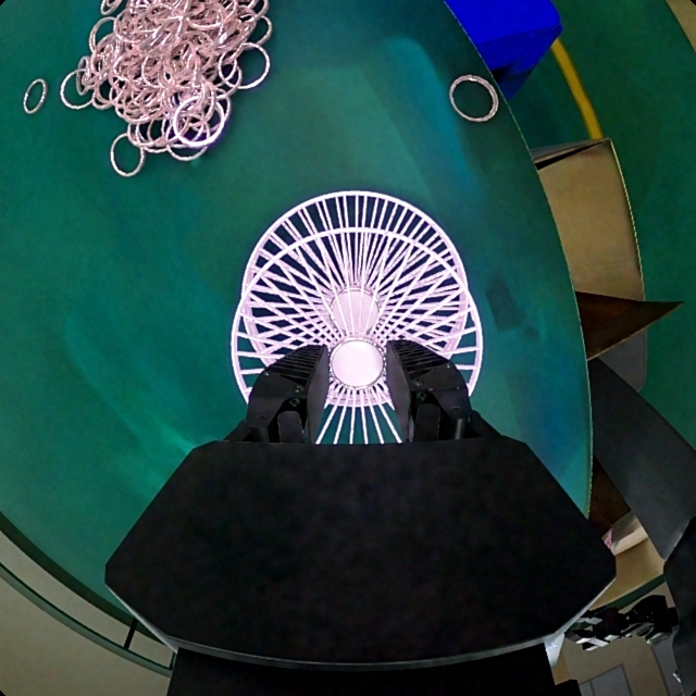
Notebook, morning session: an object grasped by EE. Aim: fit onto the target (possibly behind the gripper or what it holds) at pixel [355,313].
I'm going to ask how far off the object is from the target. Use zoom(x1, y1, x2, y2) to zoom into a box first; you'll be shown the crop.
zoom(200, 120, 560, 480)
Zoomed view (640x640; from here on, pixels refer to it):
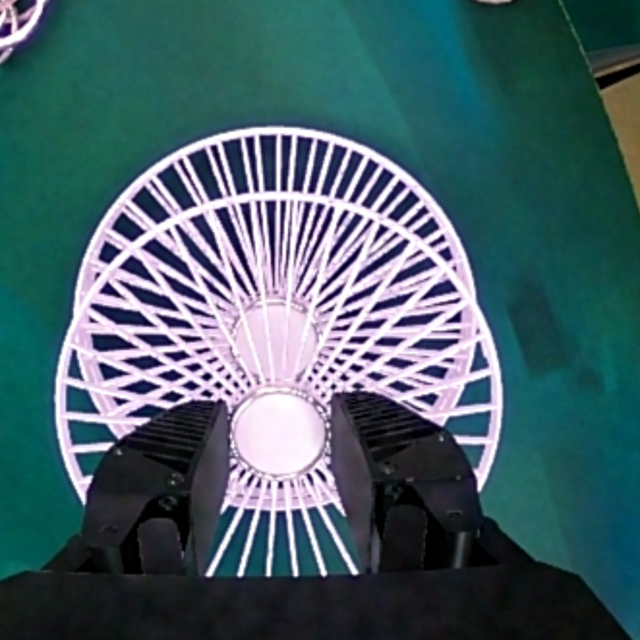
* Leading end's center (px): (279, 420)
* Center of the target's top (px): (276, 344)
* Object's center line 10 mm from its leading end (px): (279, 433)
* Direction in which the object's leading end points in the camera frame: [0.02, -0.35, 0.94]
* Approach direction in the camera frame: [0.01, -0.43, 0.90]
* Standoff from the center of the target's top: 19.0 mm
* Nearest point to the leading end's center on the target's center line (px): (276, 365)
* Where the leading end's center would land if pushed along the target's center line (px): (278, 395)
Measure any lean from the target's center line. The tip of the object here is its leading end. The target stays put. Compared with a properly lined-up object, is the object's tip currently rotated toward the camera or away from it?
The tip is rotated 5° away from the camera.
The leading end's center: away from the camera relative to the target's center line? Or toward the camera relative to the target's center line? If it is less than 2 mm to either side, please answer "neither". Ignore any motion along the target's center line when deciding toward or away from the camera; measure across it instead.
Away
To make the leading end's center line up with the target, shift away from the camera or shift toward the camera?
Toward
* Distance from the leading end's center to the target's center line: 18.9 mm
